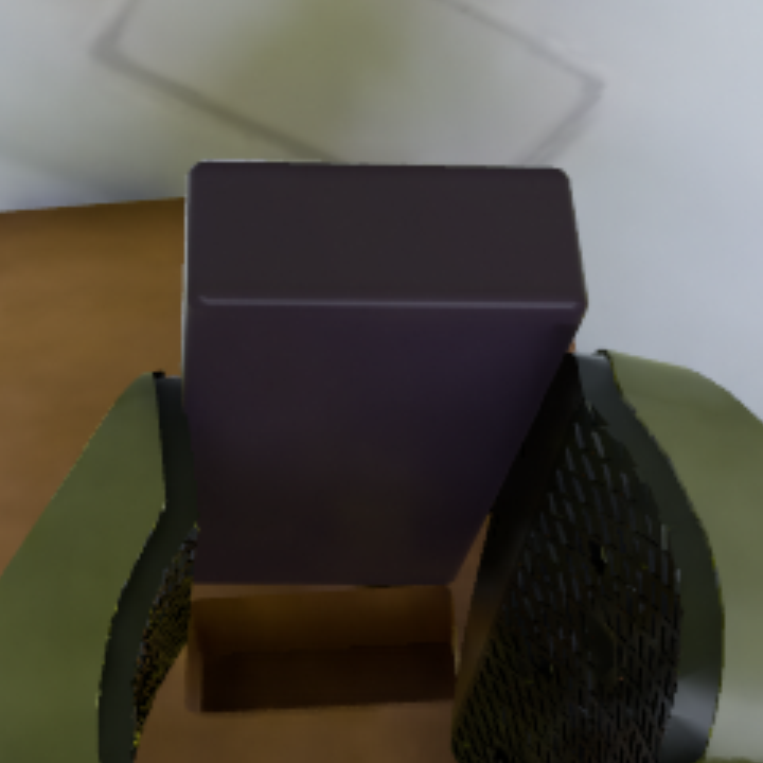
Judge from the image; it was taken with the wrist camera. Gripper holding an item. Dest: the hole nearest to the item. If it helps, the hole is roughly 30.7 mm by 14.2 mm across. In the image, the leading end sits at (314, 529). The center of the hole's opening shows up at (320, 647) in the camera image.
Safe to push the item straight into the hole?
No. Swing the item's rear end 8° to the left and 13° further from the camera, pivoting on its leading end. Shift the item 1.1 mm to the left and 3.8 mm nearer to the camera. Then push it straight in.

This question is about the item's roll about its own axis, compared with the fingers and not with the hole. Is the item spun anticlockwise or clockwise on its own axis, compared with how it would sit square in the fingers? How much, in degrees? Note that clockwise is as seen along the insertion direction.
2° anticlockwise

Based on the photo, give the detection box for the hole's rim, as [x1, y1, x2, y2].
[184, 584, 463, 714]

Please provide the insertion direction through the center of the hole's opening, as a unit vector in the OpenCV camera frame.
[0.11, 0.70, 0.71]

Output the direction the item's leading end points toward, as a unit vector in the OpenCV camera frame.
[-0.05, 0.54, 0.84]

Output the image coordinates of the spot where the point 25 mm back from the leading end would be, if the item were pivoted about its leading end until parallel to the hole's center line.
(293, 384)

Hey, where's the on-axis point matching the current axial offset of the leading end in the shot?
(308, 562)

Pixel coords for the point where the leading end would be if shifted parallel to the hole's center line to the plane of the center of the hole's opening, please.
(326, 616)
